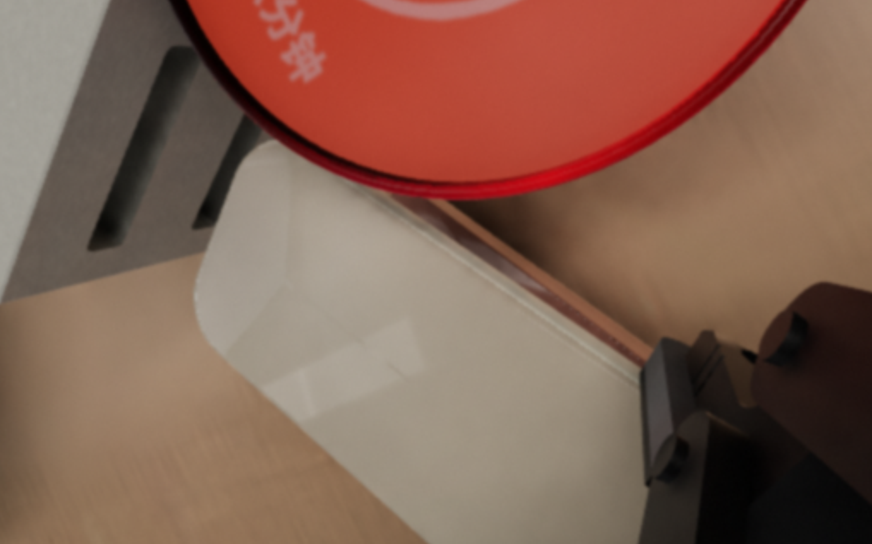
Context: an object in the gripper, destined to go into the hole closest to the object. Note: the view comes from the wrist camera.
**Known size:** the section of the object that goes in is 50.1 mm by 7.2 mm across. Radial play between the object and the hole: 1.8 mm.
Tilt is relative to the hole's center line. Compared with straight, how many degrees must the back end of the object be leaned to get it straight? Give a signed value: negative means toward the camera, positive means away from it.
+10.0°
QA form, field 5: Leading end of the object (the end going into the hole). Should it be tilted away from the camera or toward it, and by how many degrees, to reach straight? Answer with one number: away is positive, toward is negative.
-10.0°
